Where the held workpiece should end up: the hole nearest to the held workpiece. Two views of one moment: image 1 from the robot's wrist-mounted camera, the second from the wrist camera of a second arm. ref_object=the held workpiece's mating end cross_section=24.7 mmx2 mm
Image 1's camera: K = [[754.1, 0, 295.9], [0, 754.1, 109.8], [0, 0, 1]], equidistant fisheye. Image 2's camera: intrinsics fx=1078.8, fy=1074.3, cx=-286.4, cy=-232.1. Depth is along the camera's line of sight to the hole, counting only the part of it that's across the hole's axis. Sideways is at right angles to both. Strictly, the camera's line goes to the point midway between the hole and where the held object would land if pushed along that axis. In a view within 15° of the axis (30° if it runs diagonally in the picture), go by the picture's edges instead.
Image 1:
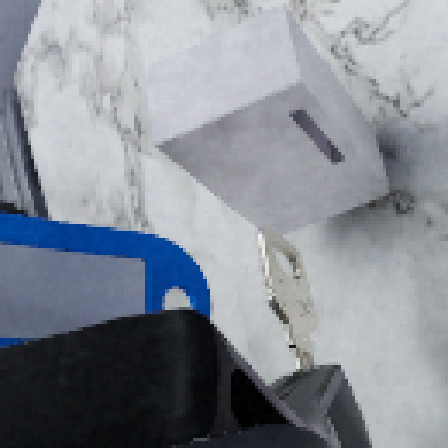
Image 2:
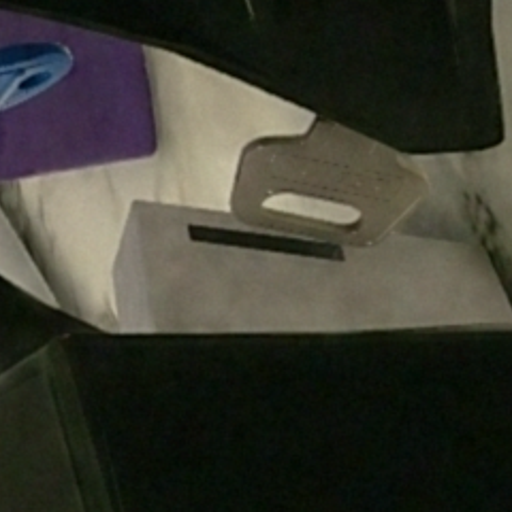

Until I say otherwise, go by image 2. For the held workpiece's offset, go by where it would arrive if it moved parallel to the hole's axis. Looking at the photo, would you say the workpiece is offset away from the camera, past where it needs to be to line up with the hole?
No
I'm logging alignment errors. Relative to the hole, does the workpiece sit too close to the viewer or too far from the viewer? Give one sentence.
It sits too close to the viewer.
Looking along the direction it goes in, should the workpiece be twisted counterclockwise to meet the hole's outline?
Yes.
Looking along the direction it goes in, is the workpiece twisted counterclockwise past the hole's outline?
No.
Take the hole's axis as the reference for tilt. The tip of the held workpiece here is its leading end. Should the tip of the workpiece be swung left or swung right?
It should be swung right.
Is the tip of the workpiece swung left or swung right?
It's swung left.
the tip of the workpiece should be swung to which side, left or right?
right
